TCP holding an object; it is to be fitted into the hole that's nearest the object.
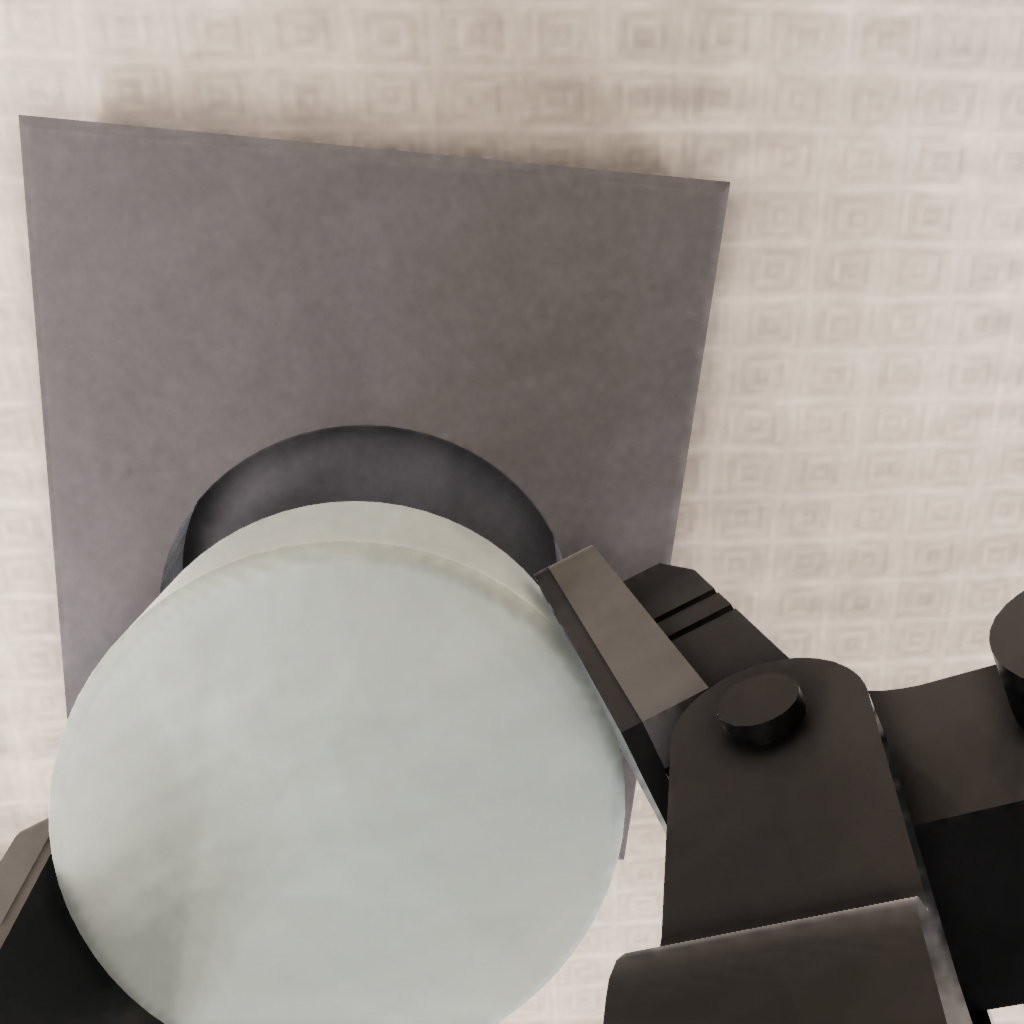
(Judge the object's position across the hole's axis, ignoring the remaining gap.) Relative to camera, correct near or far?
Near
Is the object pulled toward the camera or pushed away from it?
pushed
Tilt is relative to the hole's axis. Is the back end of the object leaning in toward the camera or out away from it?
toward
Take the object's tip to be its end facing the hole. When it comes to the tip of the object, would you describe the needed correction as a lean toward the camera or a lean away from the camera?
Toward
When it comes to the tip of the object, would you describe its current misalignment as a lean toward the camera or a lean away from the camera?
Away
